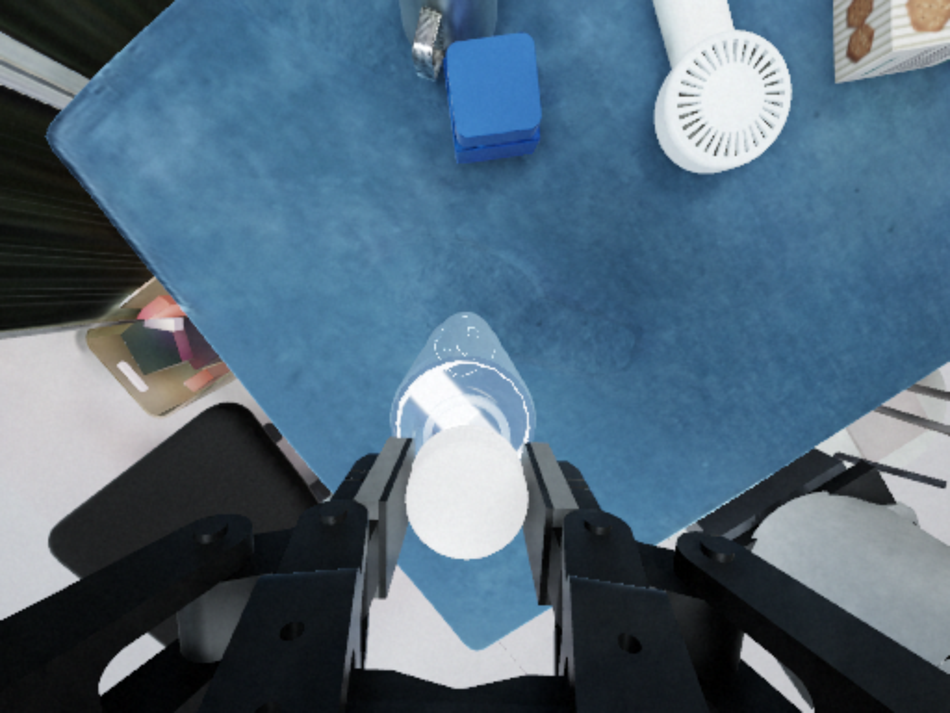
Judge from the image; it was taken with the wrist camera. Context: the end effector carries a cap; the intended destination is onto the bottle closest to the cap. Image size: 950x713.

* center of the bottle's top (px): [466, 439]
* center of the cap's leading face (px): [467, 479]
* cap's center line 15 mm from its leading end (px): [467, 503]
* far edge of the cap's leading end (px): [466, 533]
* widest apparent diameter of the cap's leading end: 112 px
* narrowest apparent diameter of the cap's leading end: 108 px
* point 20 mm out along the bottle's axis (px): [466, 463]
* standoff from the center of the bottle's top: 31 mm
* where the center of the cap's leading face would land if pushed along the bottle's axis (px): [467, 439]
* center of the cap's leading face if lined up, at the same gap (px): [466, 479]
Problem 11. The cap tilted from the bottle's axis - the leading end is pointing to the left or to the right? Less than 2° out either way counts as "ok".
ok
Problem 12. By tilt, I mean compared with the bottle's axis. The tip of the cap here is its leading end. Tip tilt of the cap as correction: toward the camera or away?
As correction, the tip should be tilted 5° toward the camera.
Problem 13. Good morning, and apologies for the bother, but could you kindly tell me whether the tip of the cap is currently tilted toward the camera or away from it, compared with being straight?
Away
